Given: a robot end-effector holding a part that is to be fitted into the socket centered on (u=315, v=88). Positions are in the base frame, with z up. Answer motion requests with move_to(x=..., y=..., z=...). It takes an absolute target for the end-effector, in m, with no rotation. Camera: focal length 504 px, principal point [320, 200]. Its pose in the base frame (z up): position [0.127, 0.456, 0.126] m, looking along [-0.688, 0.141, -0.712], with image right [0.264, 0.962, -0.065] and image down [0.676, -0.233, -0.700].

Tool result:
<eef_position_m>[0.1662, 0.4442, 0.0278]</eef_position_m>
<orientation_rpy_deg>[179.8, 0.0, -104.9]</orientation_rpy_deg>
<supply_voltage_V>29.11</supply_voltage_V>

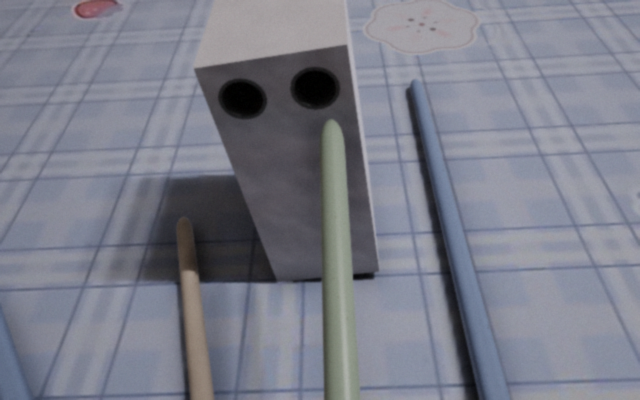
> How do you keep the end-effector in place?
move_to(x=0.1662, y=0.4442, z=0.0278)

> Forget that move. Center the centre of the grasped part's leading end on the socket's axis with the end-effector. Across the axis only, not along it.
move_to(x=0.1654, y=0.4414, z=0.0349)
